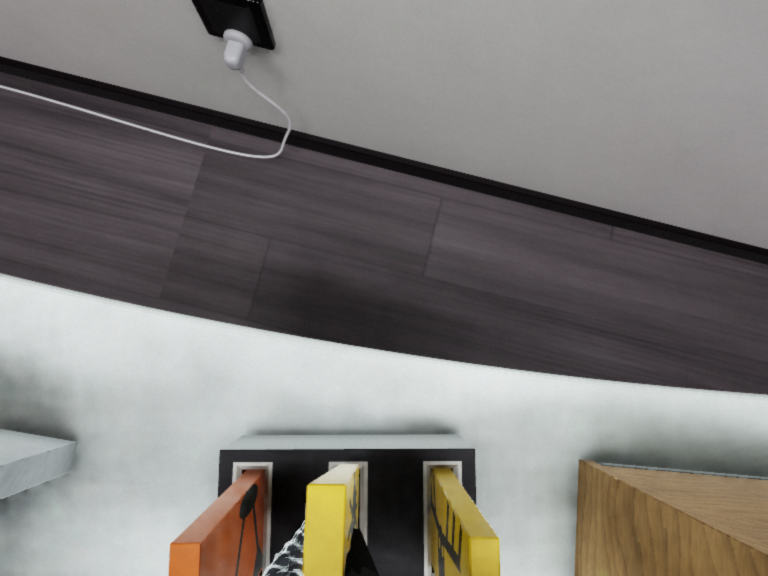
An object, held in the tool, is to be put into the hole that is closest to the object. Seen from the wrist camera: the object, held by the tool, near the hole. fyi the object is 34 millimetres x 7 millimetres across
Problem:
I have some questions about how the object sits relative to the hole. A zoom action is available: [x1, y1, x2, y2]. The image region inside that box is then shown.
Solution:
[230, 356, 450, 576]
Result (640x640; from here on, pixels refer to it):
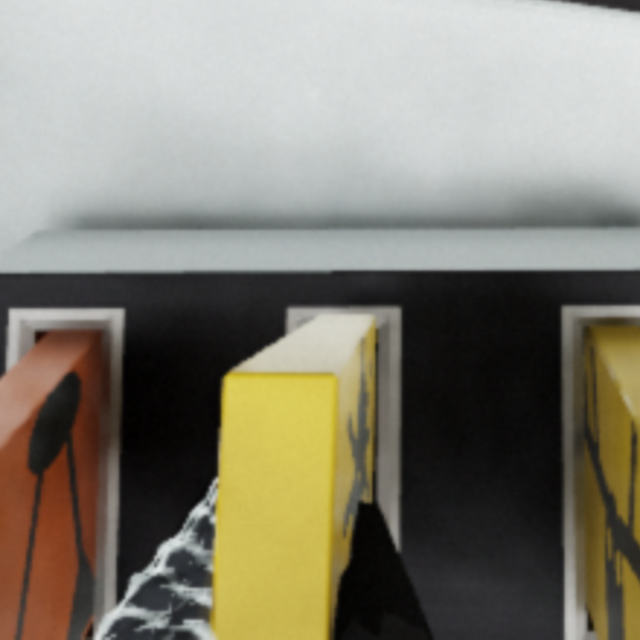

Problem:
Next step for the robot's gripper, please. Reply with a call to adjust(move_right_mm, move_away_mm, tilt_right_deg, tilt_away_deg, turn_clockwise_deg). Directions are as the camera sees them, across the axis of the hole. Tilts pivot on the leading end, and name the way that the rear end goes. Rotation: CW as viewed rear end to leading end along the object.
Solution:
adjust(0.1, 3.8, 2, 10, -1)

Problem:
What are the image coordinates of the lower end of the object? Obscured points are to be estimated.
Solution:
[343, 467]

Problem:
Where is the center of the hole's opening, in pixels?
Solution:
[342, 483]

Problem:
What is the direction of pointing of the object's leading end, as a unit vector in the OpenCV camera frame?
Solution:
[-0.02, 0.30, 0.95]

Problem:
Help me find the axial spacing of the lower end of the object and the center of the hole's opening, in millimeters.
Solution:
6 mm

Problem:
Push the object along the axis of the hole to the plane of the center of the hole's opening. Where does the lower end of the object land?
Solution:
[345, 451]
